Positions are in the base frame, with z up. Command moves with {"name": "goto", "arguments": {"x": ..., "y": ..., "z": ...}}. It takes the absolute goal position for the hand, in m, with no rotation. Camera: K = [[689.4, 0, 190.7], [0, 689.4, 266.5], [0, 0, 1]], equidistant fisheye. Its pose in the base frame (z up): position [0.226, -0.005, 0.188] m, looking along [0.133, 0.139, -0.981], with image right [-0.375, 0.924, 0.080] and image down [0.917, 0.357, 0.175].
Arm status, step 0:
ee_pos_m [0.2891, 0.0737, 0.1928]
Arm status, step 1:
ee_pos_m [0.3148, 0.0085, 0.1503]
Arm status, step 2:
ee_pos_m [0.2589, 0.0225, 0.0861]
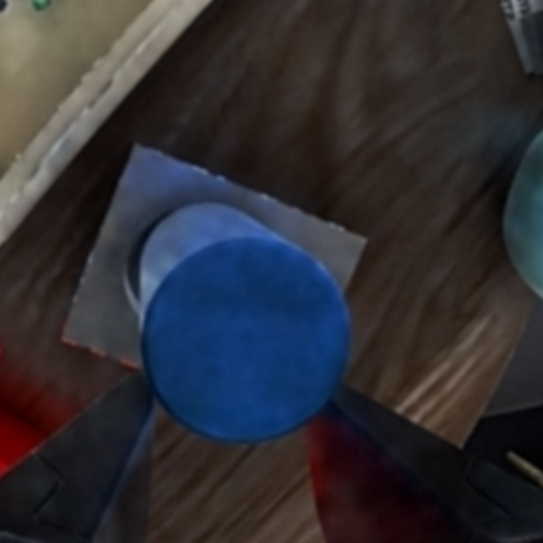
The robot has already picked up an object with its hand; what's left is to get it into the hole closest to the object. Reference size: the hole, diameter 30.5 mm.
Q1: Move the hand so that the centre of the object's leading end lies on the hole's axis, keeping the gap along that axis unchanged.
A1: {"name": "goto", "arguments": {"x": 0.2618, "y": 0.0204, "z": 0.0861}}
